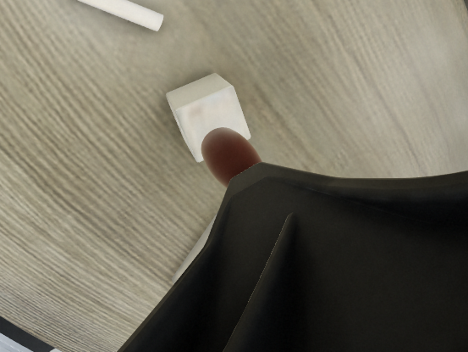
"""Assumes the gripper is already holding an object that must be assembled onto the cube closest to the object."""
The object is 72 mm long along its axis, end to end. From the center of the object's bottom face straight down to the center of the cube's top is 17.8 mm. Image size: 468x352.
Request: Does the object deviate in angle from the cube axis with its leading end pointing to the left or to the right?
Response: right

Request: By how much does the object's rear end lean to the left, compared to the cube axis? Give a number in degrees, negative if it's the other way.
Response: 3

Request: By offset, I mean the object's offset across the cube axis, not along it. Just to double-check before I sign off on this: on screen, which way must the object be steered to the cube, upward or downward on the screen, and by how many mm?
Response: Upward, 2.3 mm

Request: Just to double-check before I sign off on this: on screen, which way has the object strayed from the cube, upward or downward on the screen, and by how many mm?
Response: Downward, 2.3 mm

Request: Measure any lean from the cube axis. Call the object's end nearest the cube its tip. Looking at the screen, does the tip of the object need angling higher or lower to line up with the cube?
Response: Higher

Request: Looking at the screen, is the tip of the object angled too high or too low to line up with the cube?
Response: Too low
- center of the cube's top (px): (215,126)
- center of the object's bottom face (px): (221,146)
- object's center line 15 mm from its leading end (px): (230,158)
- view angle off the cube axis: 27°
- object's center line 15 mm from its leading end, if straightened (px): (233,162)
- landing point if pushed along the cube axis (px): (209,131)
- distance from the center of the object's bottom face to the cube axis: 3.7 mm
